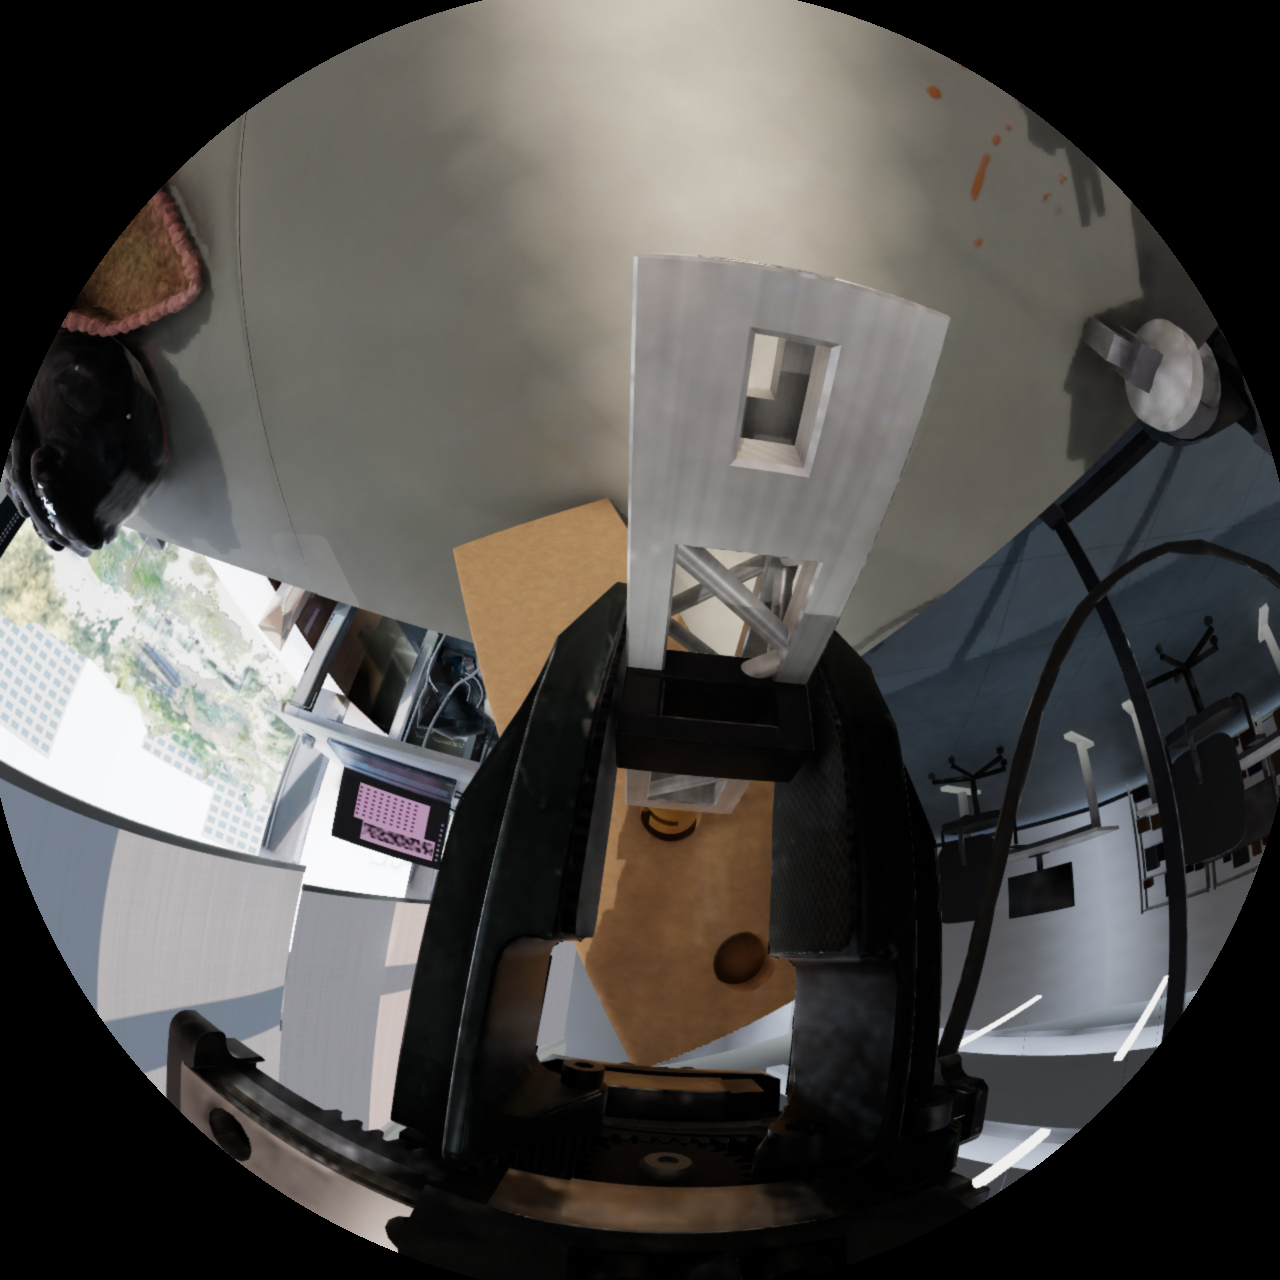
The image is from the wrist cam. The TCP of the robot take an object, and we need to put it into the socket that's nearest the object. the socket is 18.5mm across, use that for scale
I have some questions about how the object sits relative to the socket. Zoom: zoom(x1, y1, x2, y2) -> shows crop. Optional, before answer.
zoom(570, 700, 750, 880)
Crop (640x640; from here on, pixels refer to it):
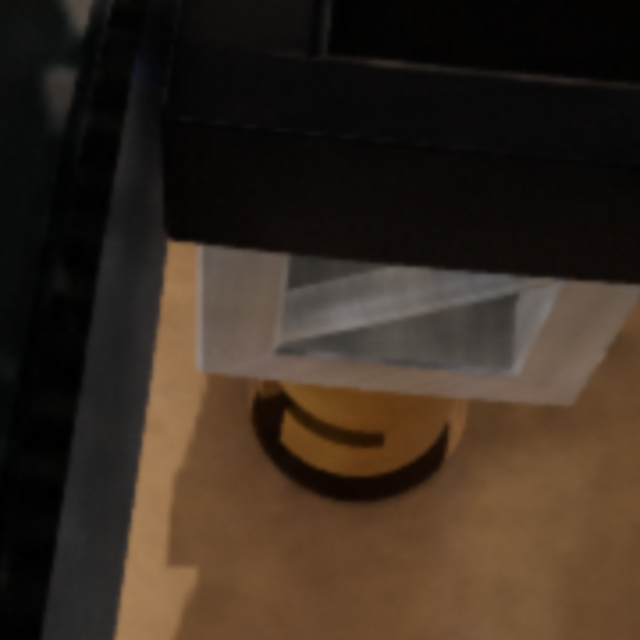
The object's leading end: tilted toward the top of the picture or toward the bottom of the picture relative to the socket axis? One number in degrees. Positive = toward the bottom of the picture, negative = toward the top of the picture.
+7.4
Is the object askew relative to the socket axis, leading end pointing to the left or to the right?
left
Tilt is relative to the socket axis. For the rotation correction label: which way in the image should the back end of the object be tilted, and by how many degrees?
Left, 2.0°
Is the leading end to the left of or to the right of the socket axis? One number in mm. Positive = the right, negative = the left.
-0.9
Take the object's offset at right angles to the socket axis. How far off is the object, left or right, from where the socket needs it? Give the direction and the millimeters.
0.9 mm left
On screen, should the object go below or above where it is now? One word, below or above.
above
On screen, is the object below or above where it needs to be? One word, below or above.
below
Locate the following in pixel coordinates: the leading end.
x=356, y=387
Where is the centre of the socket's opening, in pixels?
x=358, y=396
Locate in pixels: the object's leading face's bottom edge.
x=359, y=479
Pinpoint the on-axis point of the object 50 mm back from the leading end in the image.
x=441, y=56
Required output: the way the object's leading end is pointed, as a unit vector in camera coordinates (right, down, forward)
[-0.03, 0.65, 0.76]
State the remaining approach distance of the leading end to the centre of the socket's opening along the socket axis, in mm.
Hard to tell from nearly end-on: probably 7 to 21 mm. A side view would help.
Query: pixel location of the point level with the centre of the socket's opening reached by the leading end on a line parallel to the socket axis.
x=348, y=416
